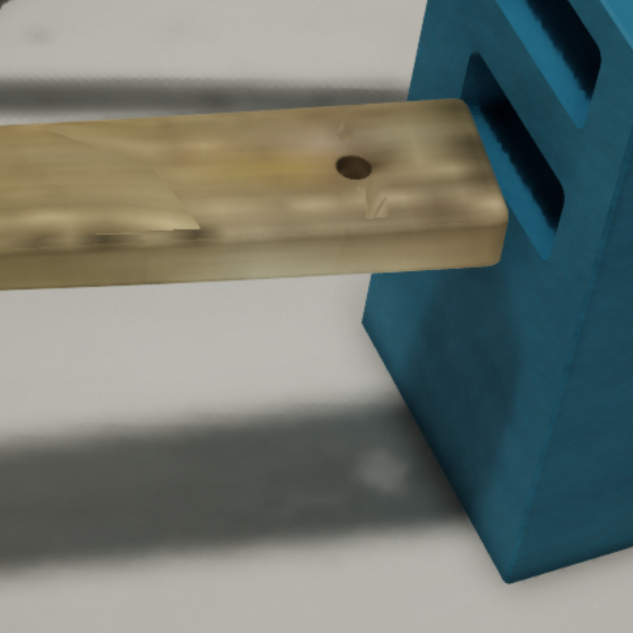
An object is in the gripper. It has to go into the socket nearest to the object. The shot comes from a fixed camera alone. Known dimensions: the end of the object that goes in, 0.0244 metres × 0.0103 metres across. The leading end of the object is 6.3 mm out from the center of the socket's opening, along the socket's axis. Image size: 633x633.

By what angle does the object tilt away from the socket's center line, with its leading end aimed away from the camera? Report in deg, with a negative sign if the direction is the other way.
-6
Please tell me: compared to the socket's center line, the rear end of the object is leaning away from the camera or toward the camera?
away
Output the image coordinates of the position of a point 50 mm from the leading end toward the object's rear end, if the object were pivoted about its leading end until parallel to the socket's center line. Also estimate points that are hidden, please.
(132, 265)
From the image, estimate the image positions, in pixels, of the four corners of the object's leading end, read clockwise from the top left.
(467, 93), (515, 215), (504, 268), (457, 146)
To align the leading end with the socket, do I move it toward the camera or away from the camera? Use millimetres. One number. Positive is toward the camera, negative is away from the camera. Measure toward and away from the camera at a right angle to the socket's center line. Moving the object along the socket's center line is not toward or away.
-4.6
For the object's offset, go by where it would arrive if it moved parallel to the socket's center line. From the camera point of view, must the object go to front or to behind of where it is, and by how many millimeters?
To behind, 4.6 mm
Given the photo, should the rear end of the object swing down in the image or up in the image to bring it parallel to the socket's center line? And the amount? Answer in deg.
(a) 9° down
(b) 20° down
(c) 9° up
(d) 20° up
a
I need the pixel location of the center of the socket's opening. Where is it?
(509, 154)
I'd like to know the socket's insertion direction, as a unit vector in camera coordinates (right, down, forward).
[0.89, -0.21, 0.40]
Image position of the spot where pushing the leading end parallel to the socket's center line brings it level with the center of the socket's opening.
(527, 169)
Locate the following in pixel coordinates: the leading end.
(485, 179)
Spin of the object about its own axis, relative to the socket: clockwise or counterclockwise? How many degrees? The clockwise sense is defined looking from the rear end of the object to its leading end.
counterclockwise, 5°
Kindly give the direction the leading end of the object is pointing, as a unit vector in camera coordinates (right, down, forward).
[0.96, -0.07, 0.29]
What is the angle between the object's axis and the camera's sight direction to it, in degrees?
73°
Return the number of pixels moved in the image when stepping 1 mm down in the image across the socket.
7.4
